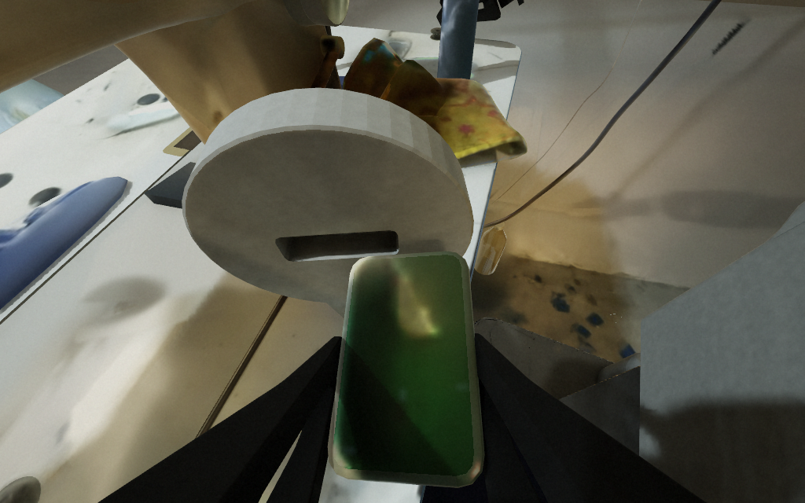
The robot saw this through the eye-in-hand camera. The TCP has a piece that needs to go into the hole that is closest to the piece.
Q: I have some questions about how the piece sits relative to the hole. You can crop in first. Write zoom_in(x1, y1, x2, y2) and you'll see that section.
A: zoom_in(250, 93, 660, 503)
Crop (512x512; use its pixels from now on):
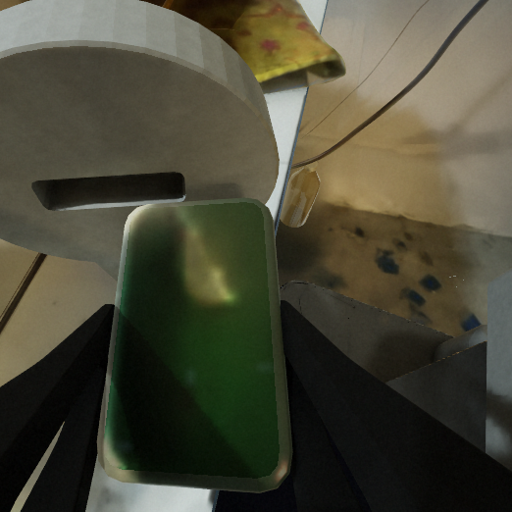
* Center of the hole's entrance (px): (111, 192)
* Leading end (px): (199, 208)
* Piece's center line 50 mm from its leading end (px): (195, 369)
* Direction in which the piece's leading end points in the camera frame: [0.03, -0.87, 0.49]
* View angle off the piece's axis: 62°
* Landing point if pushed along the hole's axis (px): (197, 187)
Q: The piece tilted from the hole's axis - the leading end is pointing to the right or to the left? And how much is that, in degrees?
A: Right, 5°
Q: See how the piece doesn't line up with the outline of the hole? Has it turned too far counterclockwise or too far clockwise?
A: counterclockwise
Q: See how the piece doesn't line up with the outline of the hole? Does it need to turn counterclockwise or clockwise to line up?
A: clockwise
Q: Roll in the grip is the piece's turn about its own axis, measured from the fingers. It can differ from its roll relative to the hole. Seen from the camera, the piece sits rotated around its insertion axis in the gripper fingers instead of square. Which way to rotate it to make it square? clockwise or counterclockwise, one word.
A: clockwise
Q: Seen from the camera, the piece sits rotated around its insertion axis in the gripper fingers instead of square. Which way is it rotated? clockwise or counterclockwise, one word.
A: counterclockwise
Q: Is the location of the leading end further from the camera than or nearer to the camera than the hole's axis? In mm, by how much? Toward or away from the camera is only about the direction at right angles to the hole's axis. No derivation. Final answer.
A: Nearer, 2.5 mm
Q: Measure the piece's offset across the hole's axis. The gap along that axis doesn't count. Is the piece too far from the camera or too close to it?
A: Too close to the camera, by 2.5 mm.
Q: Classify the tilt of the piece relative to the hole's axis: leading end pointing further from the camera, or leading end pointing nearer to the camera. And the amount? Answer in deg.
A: Nearer, 5°
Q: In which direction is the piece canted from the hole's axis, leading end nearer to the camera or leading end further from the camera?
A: Nearer
